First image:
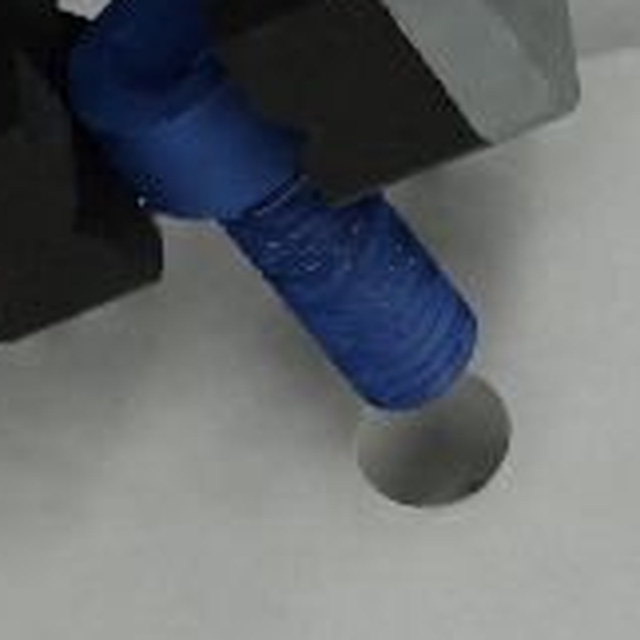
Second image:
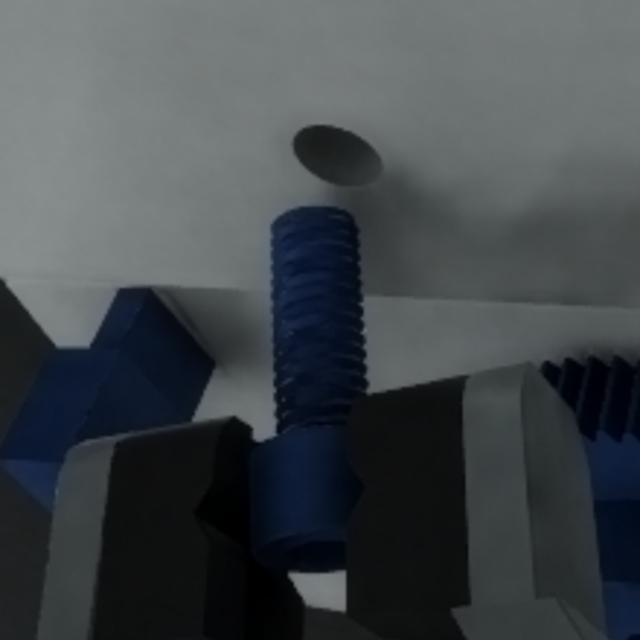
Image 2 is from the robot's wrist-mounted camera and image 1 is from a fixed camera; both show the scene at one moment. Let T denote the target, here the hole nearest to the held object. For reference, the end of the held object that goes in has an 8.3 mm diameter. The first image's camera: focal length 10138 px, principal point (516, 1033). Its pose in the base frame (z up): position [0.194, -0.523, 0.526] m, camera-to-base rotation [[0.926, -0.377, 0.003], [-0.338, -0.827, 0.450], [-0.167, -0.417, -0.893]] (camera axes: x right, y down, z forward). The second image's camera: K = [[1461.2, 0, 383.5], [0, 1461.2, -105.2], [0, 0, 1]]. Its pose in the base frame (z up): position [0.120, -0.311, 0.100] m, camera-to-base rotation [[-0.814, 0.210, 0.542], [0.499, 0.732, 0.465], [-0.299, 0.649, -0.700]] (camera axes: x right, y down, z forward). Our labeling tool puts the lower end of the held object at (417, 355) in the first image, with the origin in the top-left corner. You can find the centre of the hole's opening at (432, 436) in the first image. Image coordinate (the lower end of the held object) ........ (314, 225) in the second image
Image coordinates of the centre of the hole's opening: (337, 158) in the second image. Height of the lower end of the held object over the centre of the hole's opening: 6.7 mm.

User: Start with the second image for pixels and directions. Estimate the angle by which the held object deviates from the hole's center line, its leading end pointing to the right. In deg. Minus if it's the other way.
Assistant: -23
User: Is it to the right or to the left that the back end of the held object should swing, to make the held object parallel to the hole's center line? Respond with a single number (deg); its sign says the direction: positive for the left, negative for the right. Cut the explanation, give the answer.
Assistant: 23
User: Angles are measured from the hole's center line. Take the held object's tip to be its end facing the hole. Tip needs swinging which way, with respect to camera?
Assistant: Away from the camera.
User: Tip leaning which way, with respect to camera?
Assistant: Toward the camera.
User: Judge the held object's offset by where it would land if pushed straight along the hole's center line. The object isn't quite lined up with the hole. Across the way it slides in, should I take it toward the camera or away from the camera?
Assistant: toward
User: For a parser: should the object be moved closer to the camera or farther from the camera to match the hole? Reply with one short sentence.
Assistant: It should be moved closer to the camera.
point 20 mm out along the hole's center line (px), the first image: (369, 267)
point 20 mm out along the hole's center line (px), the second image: (262, 339)
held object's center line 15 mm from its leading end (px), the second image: (323, 384)
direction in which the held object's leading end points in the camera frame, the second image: [-0.08, -0.78, 0.63]
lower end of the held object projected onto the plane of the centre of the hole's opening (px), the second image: (338, 168)
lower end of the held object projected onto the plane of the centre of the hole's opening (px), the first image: (437, 410)
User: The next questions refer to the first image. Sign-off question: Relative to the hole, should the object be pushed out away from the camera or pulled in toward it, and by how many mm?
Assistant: In toward the camera, 1 mm
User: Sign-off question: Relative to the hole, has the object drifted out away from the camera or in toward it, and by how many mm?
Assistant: Out away from the camera, 1 mm
